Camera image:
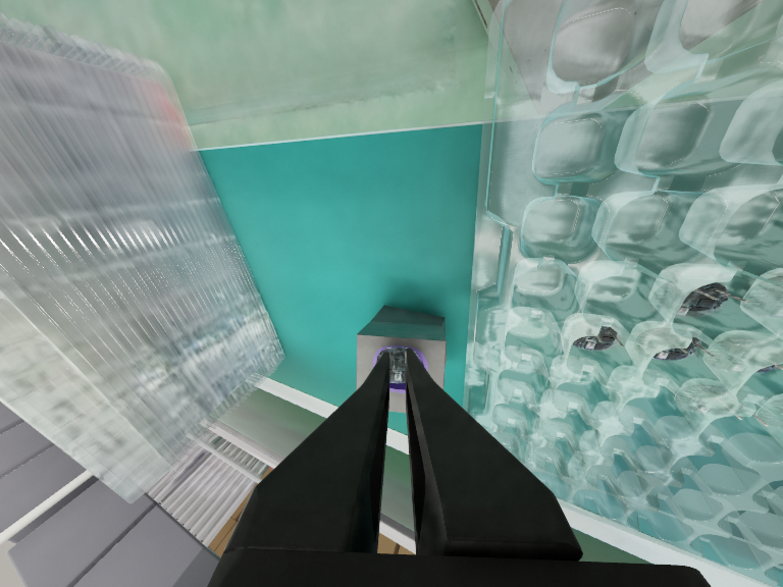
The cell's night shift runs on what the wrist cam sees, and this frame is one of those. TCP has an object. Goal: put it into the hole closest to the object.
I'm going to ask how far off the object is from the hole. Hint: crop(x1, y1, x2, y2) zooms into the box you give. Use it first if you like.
crop(340, 310, 450, 420)
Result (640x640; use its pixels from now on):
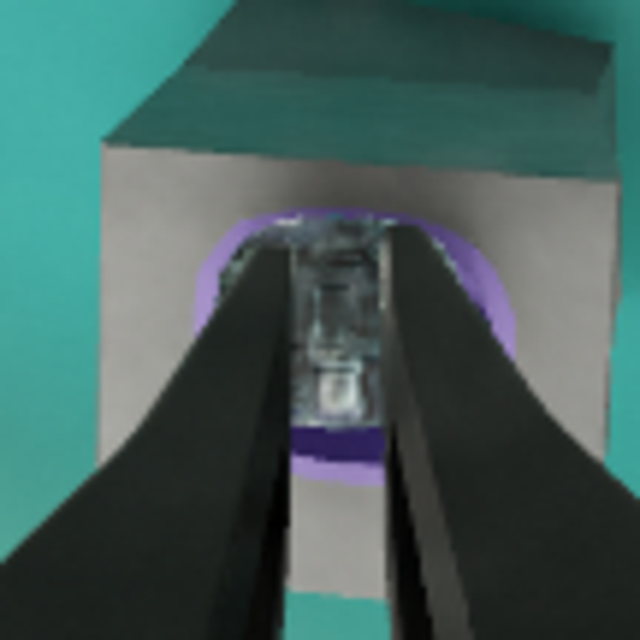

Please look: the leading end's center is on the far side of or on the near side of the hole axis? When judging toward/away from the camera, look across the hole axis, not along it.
near side

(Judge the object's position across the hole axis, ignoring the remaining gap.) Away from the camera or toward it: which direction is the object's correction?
Away from the camera.

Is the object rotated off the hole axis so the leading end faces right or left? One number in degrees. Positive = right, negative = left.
-7

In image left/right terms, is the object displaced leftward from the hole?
Yes

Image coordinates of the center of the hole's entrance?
(348, 348)

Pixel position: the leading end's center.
(338, 321)

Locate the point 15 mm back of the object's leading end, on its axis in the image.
(338, 396)

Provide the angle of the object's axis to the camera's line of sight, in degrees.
24

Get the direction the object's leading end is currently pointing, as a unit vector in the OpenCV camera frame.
[0.03, -0.11, 0.99]

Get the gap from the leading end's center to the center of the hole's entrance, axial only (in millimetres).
8

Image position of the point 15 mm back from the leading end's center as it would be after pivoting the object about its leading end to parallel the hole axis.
(317, 393)

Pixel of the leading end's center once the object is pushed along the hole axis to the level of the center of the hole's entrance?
(347, 288)

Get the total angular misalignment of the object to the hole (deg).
7
